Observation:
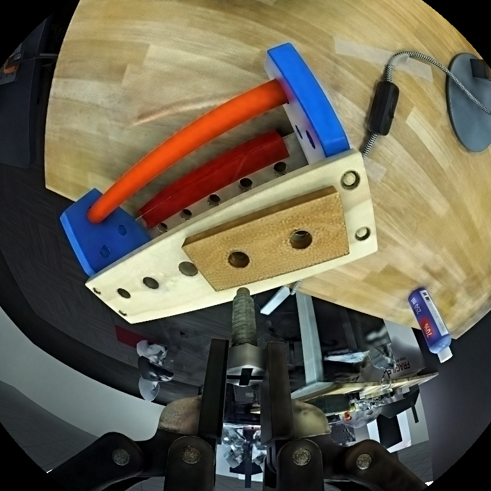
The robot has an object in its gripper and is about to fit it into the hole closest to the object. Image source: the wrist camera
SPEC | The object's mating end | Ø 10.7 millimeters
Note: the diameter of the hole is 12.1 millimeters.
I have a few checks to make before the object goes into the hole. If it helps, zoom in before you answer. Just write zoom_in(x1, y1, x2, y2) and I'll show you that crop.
zoom_in(180, 220, 320, 360)
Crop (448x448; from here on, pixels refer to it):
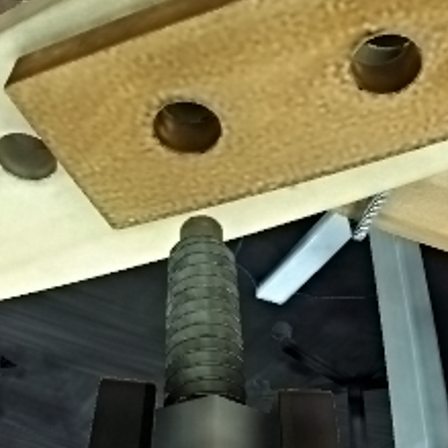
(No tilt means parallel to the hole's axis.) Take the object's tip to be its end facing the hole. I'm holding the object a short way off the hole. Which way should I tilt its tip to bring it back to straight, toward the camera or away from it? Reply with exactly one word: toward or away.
toward
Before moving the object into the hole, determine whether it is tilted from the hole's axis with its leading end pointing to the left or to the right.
Left
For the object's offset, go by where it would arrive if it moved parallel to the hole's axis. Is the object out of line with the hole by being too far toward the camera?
No
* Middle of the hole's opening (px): (186, 129)
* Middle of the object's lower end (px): (201, 229)
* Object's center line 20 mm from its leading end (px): (203, 316)
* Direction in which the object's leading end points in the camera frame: [-0.02, -0.47, 0.88]
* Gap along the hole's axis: 14 mm
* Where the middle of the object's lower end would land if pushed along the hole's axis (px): (205, 170)
